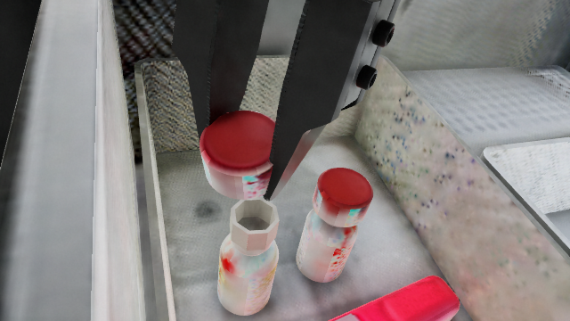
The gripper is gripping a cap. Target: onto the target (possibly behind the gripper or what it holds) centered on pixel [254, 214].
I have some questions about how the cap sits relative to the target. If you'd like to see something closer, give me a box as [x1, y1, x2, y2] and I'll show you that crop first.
[50, 80, 290, 320]
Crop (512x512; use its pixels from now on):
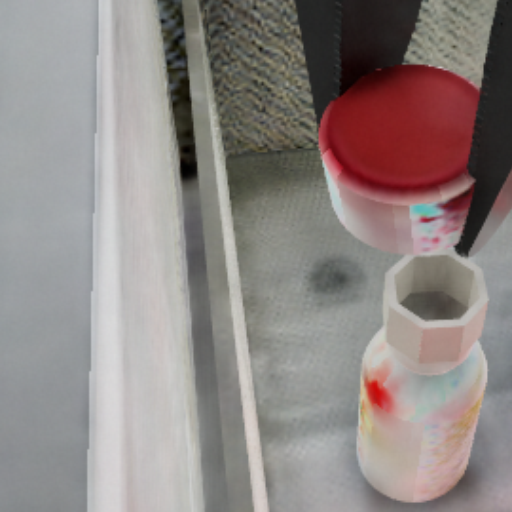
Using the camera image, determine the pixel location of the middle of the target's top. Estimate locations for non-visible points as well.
(436, 286)
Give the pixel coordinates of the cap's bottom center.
(414, 185)
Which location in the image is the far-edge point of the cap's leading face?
(422, 121)
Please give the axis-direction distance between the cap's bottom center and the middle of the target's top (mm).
30.8 mm
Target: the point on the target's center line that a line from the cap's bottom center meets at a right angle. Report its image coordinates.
(456, 149)
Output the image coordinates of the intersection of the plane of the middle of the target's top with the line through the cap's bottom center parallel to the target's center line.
(400, 323)
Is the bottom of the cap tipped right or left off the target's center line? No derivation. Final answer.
right
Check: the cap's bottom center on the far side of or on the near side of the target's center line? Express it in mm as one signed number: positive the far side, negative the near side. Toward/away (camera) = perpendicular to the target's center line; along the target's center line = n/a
-8.4
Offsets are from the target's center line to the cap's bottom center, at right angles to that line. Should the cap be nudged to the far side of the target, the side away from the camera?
Yes
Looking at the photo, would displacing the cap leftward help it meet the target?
No
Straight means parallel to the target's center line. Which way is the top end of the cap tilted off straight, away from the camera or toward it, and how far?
Toward the camera, 10.6 degrees
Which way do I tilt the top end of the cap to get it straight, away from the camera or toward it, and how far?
Away from the camera, 10.6 degrees
